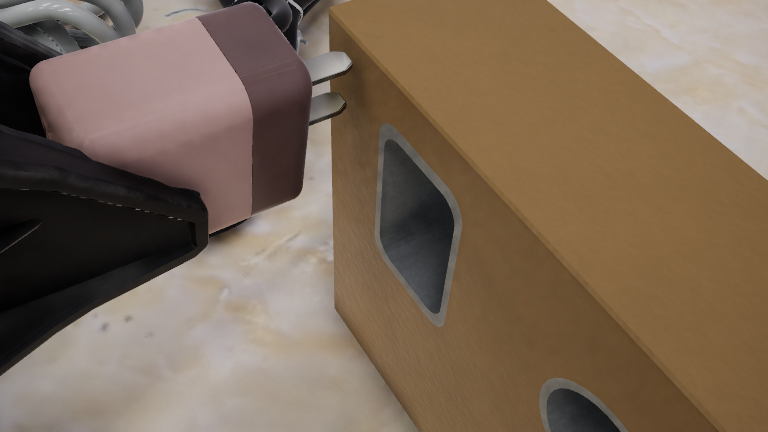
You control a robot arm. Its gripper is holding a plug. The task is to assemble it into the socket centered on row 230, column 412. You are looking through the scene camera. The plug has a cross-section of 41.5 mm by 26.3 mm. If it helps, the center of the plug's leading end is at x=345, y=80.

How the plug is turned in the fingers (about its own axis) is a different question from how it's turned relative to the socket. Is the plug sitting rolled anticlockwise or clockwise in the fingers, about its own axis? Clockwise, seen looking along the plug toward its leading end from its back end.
clockwise
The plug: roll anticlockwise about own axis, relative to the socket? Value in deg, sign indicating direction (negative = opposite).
-7
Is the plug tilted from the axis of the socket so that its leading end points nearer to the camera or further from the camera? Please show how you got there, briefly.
Leading end at x=345, y=80
50 mm back along its center line: x=127, y=157
If it were straight, that would be at x=128, y=163
The difference has a component of 2.0 px nearer to the camera
At about 0.81 px/mm, that's 2.0 / 0.81 = 2.5 mm
Its back end leans asin(2.5 / 50) = 3° that way, so its leading end points further from the camera
Answer: further
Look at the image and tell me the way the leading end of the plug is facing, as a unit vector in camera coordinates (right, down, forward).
[0.83, -0.37, 0.41]
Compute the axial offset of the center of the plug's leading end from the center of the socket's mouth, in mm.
1.9 mm
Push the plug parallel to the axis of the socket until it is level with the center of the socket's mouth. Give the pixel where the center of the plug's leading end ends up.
x=353, y=77
